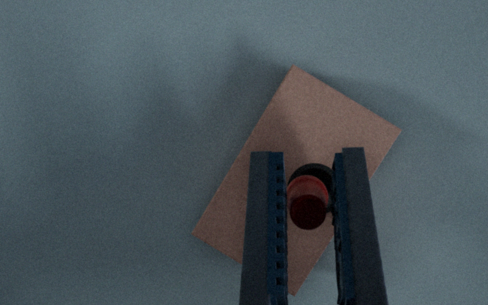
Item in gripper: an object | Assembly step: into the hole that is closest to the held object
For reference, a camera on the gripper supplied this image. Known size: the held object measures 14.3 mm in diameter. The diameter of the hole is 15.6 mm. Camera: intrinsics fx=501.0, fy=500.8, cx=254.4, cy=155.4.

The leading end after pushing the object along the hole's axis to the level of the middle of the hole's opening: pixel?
(305, 191)

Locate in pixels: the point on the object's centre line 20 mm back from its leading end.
(307, 205)

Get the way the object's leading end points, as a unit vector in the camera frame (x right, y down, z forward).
[0.09, -0.07, 0.99]

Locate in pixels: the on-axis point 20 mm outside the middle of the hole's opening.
(317, 201)

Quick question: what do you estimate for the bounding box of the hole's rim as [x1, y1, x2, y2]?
[292, 168, 336, 211]

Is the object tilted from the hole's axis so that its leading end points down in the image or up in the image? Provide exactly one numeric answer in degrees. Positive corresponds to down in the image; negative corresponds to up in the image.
2

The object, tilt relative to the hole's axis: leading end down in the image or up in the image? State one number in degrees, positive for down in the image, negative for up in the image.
2

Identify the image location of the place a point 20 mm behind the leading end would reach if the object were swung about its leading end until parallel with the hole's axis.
(308, 208)

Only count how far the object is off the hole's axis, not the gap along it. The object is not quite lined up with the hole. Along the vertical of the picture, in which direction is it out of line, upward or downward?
Downward

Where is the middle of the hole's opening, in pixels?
(314, 189)

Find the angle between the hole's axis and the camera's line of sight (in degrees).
11

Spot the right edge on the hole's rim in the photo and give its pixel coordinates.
(336, 190)

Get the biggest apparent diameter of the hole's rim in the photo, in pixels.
44

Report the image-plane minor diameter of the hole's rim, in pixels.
43

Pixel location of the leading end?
(306, 195)

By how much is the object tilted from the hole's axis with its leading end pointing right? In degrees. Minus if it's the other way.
1

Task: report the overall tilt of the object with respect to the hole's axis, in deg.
3
